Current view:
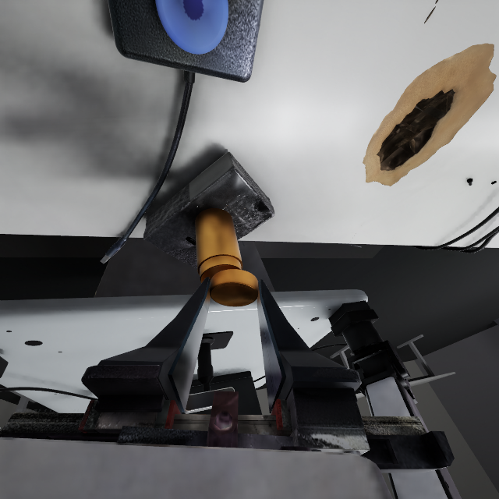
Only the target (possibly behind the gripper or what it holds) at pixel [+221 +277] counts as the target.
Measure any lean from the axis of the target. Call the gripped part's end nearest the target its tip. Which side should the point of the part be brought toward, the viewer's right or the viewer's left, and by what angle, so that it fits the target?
The viewer's left, 11.4°

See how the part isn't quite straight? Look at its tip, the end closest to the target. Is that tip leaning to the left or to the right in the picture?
Right

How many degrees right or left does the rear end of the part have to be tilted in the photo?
11.4° right.

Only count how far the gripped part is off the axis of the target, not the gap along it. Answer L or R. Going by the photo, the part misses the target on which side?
R

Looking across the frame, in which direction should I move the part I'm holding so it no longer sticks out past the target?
To the left.

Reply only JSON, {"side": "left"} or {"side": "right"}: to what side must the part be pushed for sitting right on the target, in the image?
{"side": "left"}
